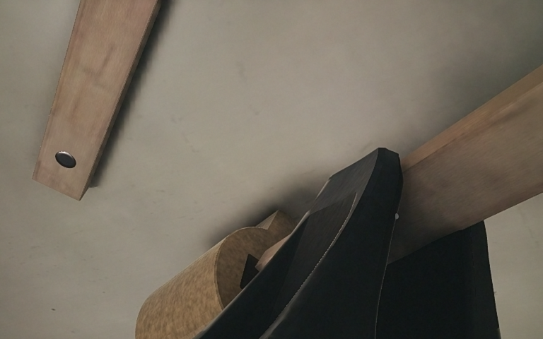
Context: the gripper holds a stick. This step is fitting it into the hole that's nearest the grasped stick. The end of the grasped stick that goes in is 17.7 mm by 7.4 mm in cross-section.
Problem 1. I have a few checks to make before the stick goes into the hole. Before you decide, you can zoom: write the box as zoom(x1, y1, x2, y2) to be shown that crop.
zoom(220, 189, 370, 339)
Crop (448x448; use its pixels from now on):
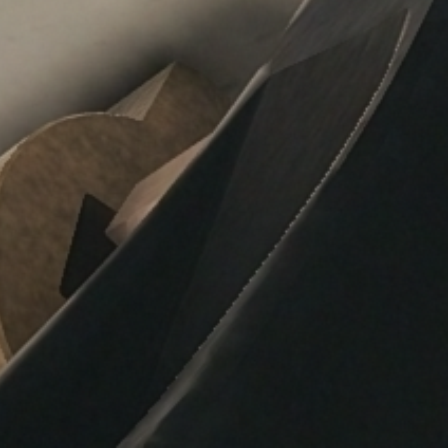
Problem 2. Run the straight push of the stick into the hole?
No. Swing the stick's tail end 12.0° away from the camera, pivoting on its leading end. Turn it 13.3° counterclockwise, as seen from its tail end. Then slide it straight in.
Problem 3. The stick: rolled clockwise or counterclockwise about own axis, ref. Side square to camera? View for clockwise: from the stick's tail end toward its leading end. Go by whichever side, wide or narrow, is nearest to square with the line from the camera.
counterclockwise
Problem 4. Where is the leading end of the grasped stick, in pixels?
(184, 266)
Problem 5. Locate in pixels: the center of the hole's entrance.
(161, 300)
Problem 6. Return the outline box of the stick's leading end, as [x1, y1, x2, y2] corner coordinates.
[102, 182, 264, 351]
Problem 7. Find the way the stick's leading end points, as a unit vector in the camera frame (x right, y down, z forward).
[-0.50, 0.45, 0.74]
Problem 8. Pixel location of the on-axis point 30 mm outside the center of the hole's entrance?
(374, 174)
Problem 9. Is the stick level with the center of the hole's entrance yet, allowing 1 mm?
no
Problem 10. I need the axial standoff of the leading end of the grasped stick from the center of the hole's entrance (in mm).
4.6 mm
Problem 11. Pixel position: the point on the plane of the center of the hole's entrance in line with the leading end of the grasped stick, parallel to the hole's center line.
(155, 283)
